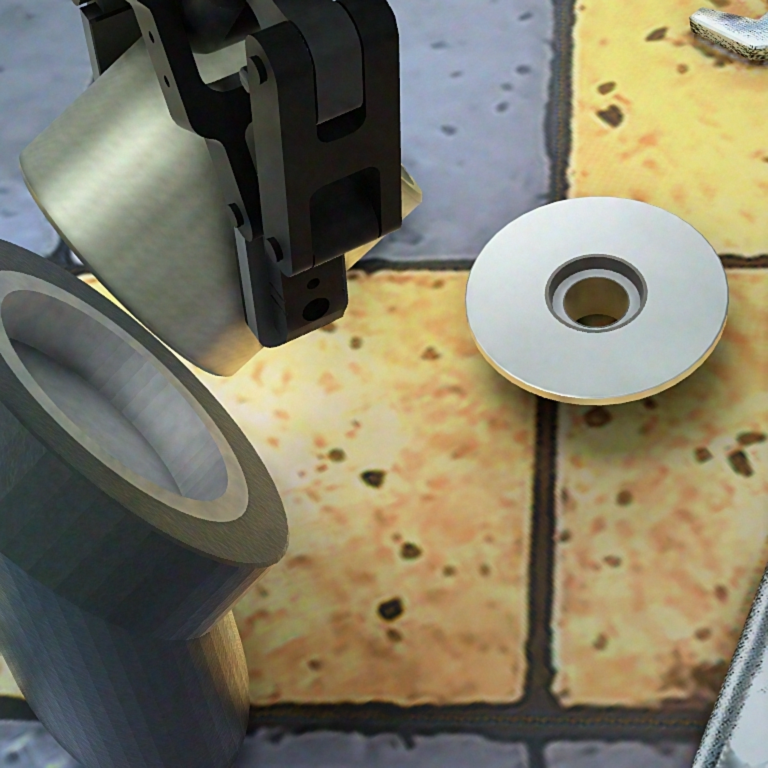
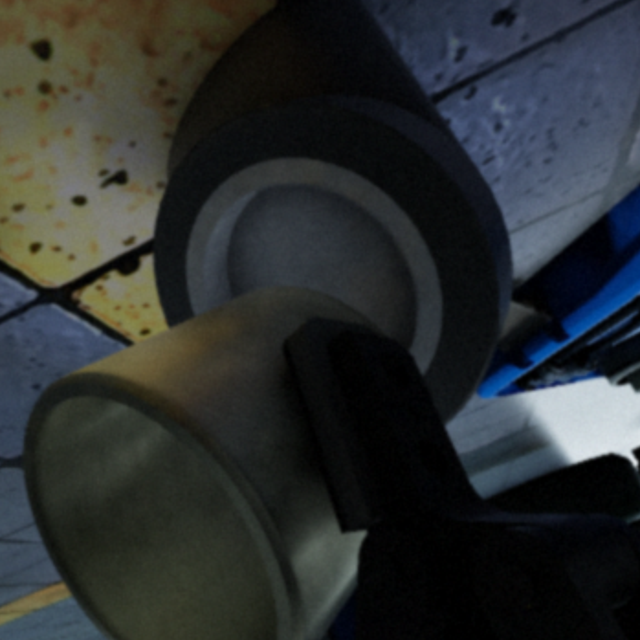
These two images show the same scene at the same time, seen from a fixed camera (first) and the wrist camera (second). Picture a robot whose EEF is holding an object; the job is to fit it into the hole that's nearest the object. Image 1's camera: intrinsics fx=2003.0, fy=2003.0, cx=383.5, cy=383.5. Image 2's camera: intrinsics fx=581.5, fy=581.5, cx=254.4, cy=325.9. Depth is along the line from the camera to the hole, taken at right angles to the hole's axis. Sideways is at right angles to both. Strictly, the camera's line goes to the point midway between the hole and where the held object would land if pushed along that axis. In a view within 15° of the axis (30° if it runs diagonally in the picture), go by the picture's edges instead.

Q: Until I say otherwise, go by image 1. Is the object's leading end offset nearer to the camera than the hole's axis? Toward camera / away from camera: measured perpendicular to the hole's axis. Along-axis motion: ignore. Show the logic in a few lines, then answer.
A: Image 1: leading end at (125, 266), hole at (117, 393)
Image 2: leading end at (303, 411), hole at (300, 300)
Let g be the gap along the axis, d the offset away from image 1's camera, and s the offset to the right in image 1
s ≈ -18.4 mm
In image 1 it looks 22.4 mm out along the axis: 0.95 g + 0.33 d + 0.01 s = 22.4
In image 2 it looks 22.9 mm across the axis (down is positive): -0.71 d - 0.71 s = 22.9
Solving: g = 28.6 mm, d = -13.9 mm
Answer: yes
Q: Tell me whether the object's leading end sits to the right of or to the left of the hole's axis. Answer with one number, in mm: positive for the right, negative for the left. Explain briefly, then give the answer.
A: Leading end at (125, 266), hole at (117, 393)
Gap along the axis ≈ 28.7 mm
Pushed straight in, it lands at (45, 355)
Its miss has a component of 79.0 px to the left
Scale that way ≈ 4.29 px/mm
Offset = 79.0 / 4.29 = 18.4 mm
Answer: -18.4
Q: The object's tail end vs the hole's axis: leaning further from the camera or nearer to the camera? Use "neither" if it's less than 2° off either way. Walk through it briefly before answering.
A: If it were straight, the object would be seen about 74° from end-on
It's seen about 79° from end-on
Its tail end leans 79 - 74 = 5° further from the camera, so its leading end points nearer to the camera
Answer: further
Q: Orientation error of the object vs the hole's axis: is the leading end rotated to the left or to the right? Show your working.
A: Leading end at (125, 266)
20 mm back along its center line: (189, 207)
If it were straight, that would be at (183, 203)
The difference has a component of 6.6 px to the right
At about 4.48 px/mm, that's 6.6 / 4.48 = 1.5 mm
Its tail end leans asin(1.5 / 20) = 4° that way, so its leading end points to the left
Answer: left
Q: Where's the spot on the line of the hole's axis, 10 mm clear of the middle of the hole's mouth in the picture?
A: (144, 364)
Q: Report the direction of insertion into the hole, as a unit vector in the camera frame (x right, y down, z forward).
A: [-0.68, 0.70, 0.24]
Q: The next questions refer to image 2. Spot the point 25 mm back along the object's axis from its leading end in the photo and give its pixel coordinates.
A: (249, 457)
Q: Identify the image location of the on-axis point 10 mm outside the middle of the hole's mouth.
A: (285, 312)
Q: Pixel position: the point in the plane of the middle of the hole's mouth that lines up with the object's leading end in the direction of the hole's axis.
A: (343, 363)
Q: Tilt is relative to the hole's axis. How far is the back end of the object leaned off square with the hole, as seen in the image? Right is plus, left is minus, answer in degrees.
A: -7°
